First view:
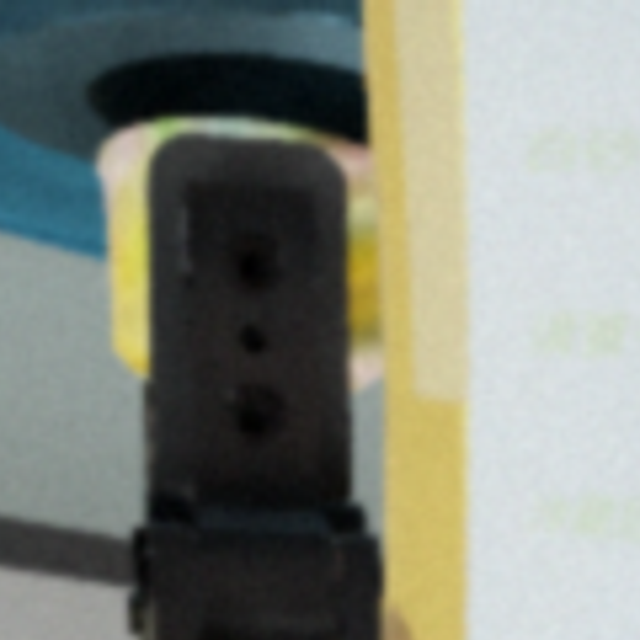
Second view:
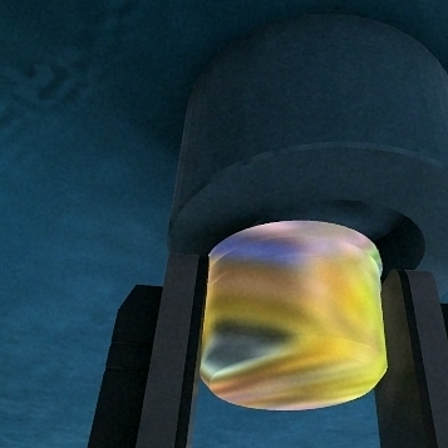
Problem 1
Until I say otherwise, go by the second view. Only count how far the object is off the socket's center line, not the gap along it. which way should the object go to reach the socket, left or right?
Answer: right
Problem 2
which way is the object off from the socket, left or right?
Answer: left
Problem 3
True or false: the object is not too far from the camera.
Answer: True
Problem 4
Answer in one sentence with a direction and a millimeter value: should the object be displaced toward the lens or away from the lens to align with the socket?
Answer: It should be displaced 3 mm away from the lens.
